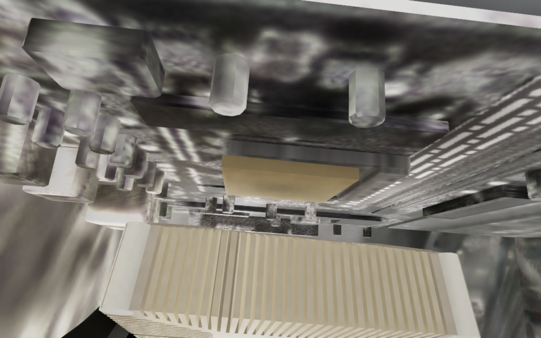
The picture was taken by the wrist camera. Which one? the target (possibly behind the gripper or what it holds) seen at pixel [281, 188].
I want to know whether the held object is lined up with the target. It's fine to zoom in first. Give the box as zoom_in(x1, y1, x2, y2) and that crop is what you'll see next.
zoom_in(160, 68, 430, 338)
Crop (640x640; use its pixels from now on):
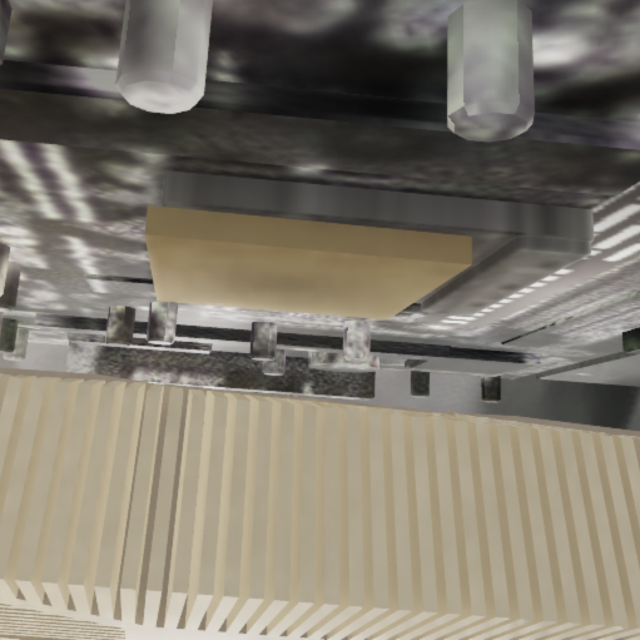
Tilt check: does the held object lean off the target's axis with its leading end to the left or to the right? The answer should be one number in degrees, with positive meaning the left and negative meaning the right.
1
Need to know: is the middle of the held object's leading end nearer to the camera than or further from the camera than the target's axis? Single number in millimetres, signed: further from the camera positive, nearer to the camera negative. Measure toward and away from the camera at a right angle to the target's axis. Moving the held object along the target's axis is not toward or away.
-0.8
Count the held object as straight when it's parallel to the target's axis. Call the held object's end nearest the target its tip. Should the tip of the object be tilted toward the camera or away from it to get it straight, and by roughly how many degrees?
Toward the camera, 18°
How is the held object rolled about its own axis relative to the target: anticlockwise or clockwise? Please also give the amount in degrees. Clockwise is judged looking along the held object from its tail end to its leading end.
Clockwise, 1°
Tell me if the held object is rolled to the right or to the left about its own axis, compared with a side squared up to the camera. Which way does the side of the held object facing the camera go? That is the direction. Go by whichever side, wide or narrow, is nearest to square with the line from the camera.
Right
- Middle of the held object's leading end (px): (279, 440)
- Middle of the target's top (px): (288, 285)
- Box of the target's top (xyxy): [143, 234, 475, 321]
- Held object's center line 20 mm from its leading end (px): (273, 599)
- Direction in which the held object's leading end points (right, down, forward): [0.05, -0.83, 0.56]
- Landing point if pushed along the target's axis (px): (288, 284)
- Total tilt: 18°
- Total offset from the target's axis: 0.8 mm
